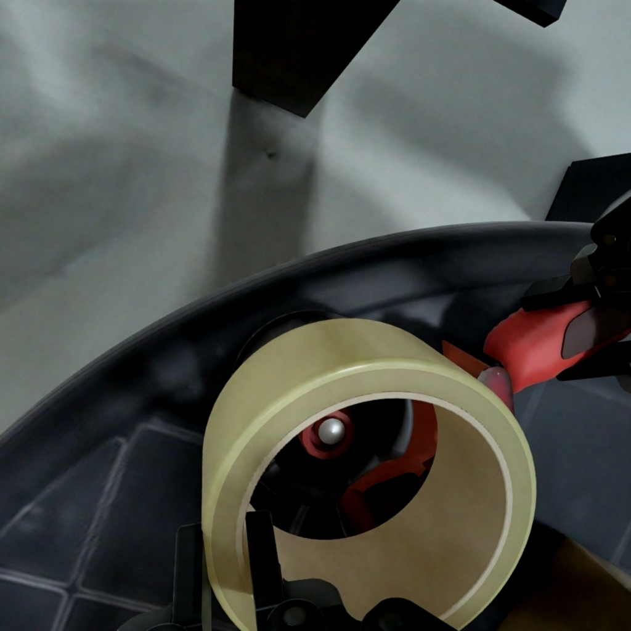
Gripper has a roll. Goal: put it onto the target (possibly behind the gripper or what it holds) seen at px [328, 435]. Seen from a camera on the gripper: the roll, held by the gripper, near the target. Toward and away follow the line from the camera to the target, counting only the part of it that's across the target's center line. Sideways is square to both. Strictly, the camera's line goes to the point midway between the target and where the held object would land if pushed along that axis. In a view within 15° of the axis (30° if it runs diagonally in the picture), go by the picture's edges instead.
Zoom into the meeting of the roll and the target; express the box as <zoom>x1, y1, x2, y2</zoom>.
<zoom>60, 250, 420, 610</zoom>
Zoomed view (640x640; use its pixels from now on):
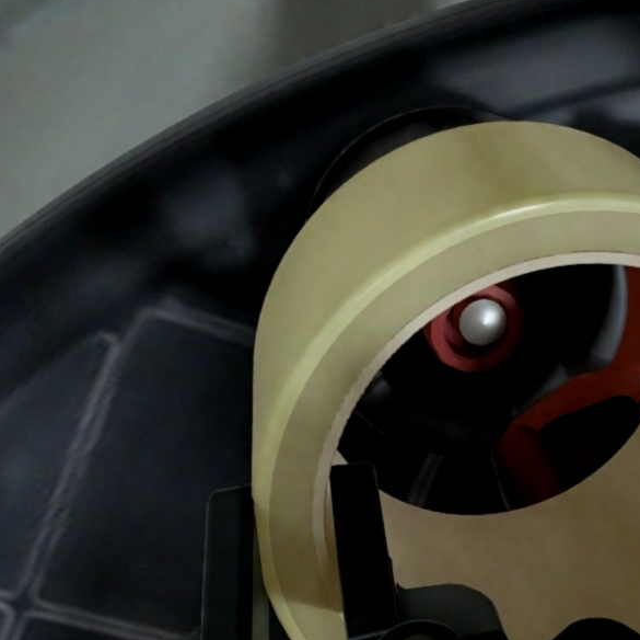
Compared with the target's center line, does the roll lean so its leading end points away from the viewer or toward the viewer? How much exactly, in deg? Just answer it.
toward, 3°
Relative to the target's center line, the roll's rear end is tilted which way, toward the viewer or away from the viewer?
away
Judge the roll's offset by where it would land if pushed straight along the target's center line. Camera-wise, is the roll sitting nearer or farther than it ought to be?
nearer
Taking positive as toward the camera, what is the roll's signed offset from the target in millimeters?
+5 mm
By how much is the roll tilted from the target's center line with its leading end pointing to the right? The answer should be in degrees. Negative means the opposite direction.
-1
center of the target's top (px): [476, 328]
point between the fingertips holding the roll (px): [297, 525]
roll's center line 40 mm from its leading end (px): [553, 460]
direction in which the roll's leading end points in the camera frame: [-0.19, -0.23, 0.95]
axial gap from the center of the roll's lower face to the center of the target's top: 23 mm
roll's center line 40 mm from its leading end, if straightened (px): [545, 452]
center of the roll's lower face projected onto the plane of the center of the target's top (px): [476, 308]
